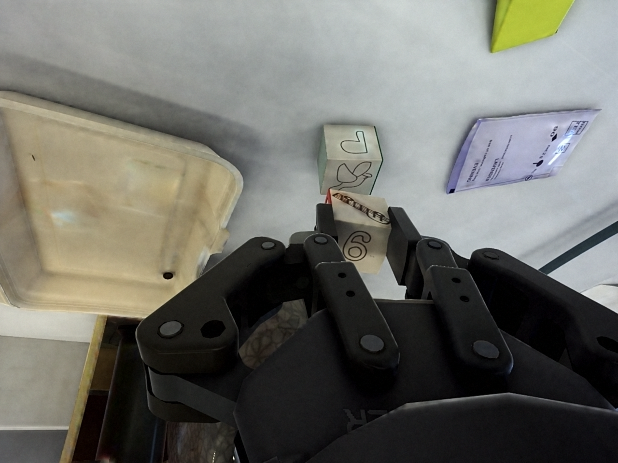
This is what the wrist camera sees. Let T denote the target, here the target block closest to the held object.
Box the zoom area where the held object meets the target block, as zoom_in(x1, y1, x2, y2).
zoom_in(260, 130, 420, 290)
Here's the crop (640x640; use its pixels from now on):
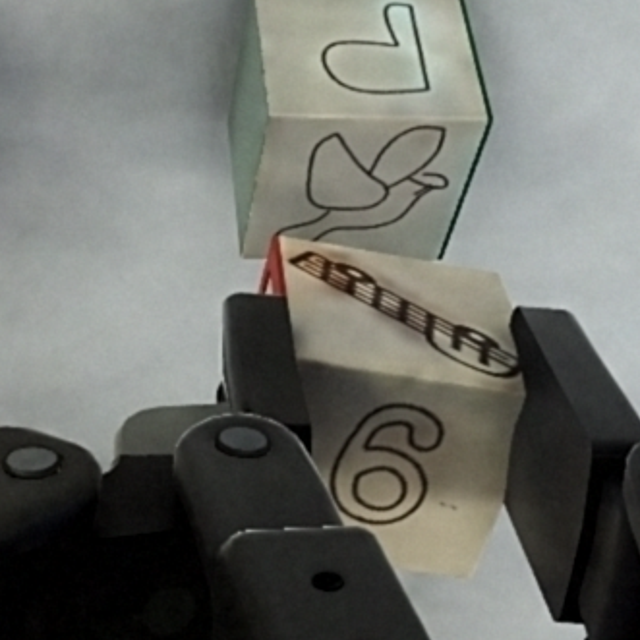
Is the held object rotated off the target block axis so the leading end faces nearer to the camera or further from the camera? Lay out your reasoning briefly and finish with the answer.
If it were straight, the held object would be seen about 54° from end-on
It's seen about 34° from end-on
Its rear end leans 54 - 34 = 20° nearer to the camera, so its leading end points further from the camera
Answer: Further
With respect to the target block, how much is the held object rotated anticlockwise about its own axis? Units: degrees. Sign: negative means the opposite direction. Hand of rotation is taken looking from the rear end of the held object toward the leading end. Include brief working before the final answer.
Across its leading end, its midline runs from [248, 325] to [468, 361]
Matched to the target block, that would run from [246, 335] to [471, 351]
So it's rolled about 6° clockwise
Answer: -6
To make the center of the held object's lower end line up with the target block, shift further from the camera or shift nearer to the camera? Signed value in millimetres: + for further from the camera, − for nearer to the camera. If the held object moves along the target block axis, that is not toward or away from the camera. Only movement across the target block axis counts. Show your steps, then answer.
Leading end at [359, 343], target block at [360, 193]
Gap along the axis ≈ 24.5 mm
Pushed straight on, it lands at [336, 209]
Its miss has a component of 10.7 px further from the camera
Scale that way ≈ 4.65 px/mm
Offset = 10.7 / 4.65 = 2.3 mm
Answer: -2.3
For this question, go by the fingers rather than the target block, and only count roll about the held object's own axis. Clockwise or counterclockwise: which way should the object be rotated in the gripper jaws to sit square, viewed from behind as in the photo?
Counterclockwise
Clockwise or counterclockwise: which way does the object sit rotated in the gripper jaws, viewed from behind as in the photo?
Clockwise
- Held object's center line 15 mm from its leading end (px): [370, 408]
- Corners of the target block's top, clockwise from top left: [267, 114], [495, 119], [442, 263], [239, 261]
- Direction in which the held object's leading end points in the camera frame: [0.00, -0.58, 0.81]
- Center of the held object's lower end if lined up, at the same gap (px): [386, 328]
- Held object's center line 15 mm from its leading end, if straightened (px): [375, 435]
